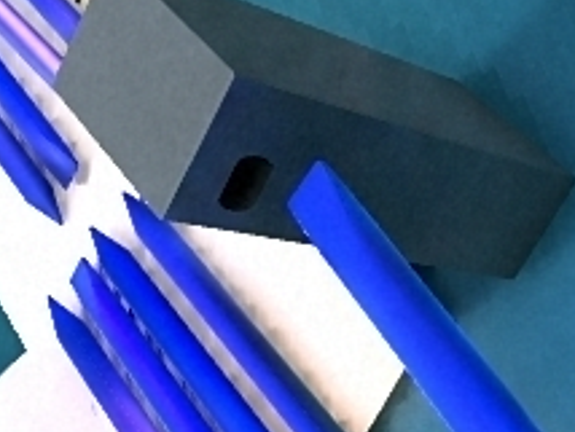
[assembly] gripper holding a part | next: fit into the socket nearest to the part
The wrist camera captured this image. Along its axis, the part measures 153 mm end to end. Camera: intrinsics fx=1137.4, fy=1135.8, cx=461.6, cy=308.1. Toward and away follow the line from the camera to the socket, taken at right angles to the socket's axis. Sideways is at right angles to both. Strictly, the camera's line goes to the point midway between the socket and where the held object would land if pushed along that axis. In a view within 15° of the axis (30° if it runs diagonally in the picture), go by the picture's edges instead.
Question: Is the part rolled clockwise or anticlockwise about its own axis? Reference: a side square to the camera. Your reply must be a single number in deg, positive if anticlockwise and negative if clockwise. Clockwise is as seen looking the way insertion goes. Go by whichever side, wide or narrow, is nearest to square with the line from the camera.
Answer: 27
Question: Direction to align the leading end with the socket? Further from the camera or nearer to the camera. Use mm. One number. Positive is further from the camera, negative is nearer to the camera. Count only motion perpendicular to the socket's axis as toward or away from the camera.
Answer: 0
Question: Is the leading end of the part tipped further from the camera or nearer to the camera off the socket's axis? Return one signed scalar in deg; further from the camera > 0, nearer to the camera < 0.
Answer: -5
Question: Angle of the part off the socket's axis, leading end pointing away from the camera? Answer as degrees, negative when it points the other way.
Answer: -5
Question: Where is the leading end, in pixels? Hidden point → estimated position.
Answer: x=304, y=181
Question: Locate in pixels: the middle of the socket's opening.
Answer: x=246, y=184
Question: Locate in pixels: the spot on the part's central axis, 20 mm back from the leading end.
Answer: x=379, y=279
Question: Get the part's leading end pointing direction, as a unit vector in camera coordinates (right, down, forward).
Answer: [-0.55, -0.68, 0.48]
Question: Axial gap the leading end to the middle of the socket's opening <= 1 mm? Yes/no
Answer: No
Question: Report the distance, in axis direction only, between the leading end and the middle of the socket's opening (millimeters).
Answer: 7
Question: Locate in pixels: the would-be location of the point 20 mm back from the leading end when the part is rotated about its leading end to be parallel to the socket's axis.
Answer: x=385, y=265
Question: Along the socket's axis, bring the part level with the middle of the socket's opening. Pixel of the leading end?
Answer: x=277, y=154
